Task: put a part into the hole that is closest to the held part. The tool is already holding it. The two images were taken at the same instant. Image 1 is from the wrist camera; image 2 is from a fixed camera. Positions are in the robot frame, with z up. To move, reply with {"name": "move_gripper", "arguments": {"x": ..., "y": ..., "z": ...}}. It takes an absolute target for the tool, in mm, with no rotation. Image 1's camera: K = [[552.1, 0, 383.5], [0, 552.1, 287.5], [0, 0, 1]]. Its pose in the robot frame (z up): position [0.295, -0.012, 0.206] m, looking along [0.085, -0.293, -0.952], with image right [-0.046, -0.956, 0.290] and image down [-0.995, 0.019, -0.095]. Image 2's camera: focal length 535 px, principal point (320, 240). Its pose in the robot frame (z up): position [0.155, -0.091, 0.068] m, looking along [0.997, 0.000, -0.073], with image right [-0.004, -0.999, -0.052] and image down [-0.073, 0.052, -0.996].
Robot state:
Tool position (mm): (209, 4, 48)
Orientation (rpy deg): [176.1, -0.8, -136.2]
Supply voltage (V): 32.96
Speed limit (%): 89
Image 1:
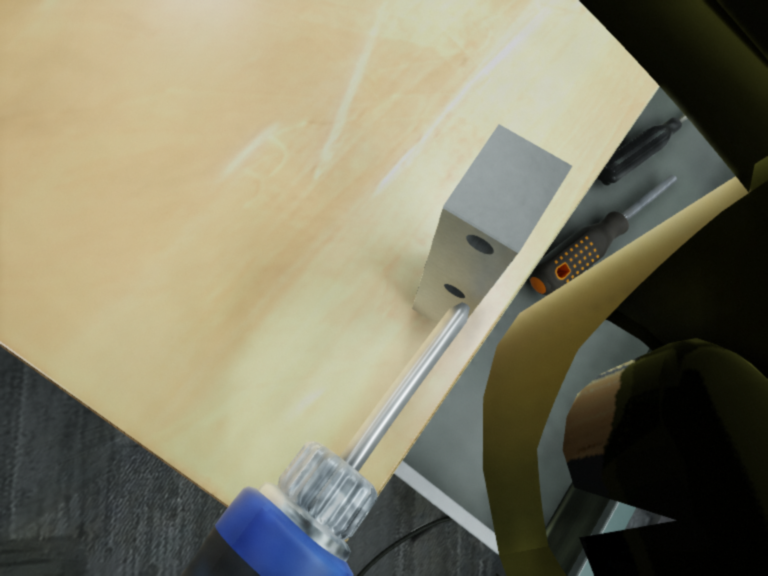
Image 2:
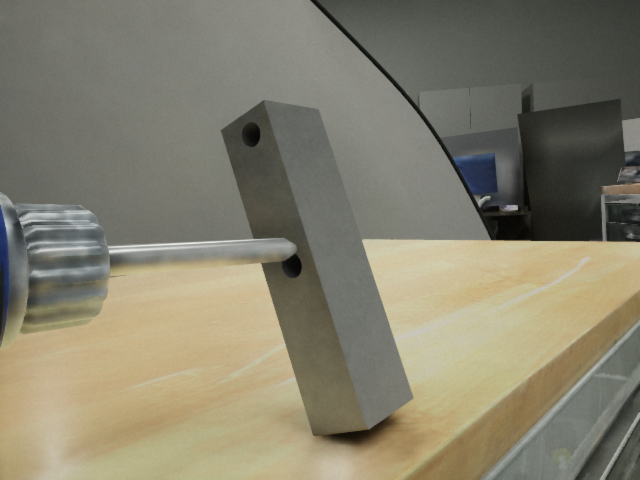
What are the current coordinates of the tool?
(209, 4, 48)
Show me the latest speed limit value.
89%
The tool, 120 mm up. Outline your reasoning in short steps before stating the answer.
Now at (209, 4, 48)
Move by (0, 0, 120)
x: 209 + 0 = 209
y: 4 + 0 = 4
z: 48 + 120 = 168
Answer: {"name": "move_gripper", "arguments": {"x": 209, "y": 4, "z": 168}}
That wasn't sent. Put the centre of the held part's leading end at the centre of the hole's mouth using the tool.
{"name": "move_gripper", "arguments": {"x": 214, "y": 5, "z": 43}}
